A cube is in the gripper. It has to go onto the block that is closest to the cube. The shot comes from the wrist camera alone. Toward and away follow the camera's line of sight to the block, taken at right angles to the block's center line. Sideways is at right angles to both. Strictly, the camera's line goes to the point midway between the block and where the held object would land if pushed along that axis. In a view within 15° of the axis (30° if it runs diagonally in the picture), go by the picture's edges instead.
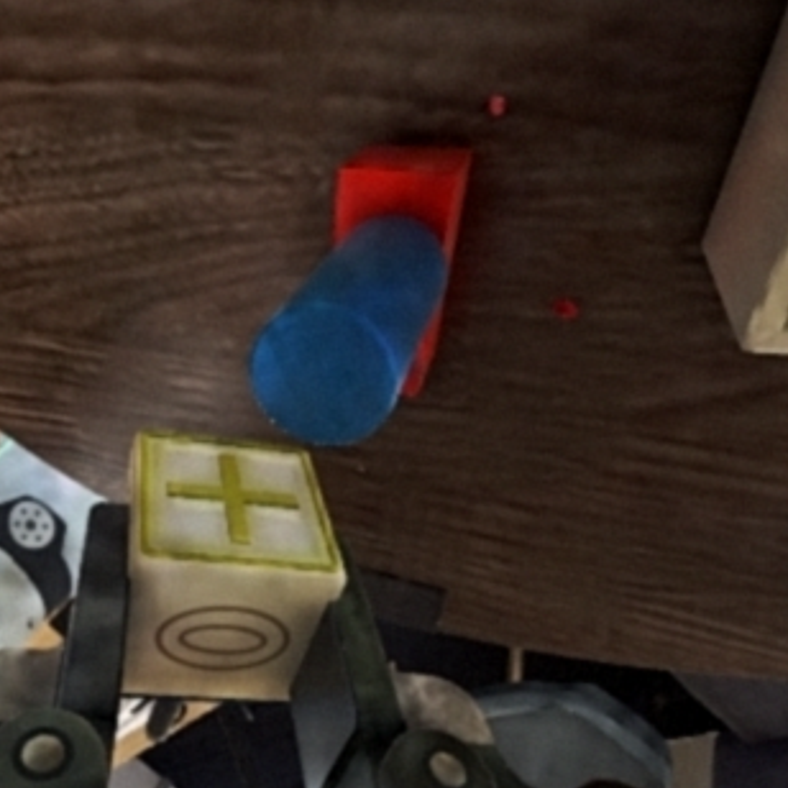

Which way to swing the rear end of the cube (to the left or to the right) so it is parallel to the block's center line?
left

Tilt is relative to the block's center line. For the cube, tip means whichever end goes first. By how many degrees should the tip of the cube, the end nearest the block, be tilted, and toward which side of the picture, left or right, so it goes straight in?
24° to the right

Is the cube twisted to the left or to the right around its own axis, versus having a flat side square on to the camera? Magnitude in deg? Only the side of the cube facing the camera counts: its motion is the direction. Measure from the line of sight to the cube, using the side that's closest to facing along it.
right, 14°

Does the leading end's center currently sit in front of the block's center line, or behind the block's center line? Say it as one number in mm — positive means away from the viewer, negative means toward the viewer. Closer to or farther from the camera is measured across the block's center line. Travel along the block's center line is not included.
+16.2

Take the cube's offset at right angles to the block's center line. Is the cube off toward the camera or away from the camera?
away from the camera

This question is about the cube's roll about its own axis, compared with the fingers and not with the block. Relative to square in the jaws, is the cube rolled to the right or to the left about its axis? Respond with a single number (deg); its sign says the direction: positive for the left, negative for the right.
0

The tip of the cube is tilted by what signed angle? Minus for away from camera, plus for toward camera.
-13°

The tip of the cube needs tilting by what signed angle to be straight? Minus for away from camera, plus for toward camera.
+13°
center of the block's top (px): [318, 381]
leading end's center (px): [207, 506]
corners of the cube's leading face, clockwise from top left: [135, 421], [310, 446], [266, 574], [116, 560]
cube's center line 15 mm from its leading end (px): [212, 565]
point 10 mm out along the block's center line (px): [302, 406]
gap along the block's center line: 28.6 mm
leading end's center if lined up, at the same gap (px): [266, 462]
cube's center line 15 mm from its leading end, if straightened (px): [169, 560]
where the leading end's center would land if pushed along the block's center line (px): [264, 426]
